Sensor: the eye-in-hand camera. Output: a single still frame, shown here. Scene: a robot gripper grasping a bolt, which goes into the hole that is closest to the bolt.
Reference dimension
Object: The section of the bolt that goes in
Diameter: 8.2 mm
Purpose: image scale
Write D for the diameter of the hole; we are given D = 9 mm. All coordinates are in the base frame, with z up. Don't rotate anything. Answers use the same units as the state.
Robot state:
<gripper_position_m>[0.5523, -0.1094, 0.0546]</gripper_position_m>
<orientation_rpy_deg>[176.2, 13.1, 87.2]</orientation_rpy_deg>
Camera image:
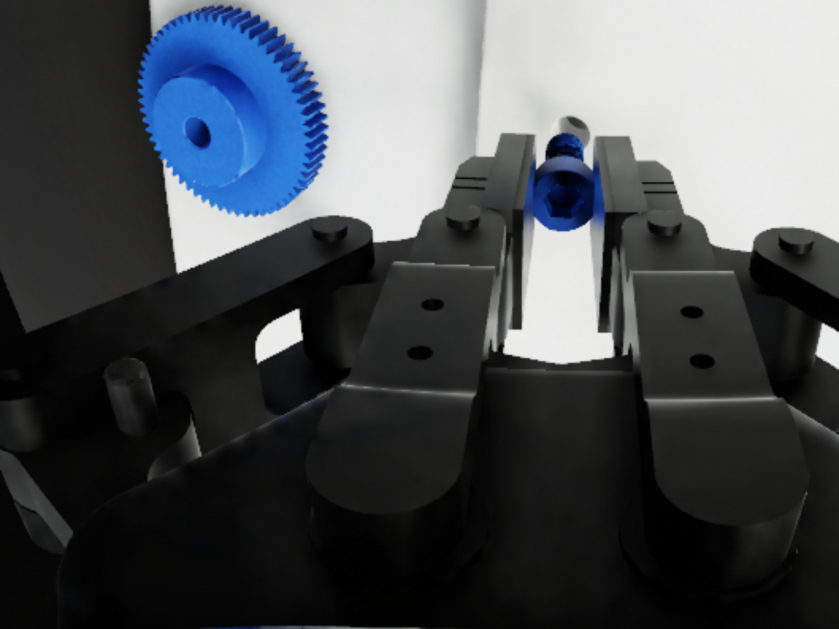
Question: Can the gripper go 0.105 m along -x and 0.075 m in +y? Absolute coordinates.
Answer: [0.4473, -0.0344, 0.0546]
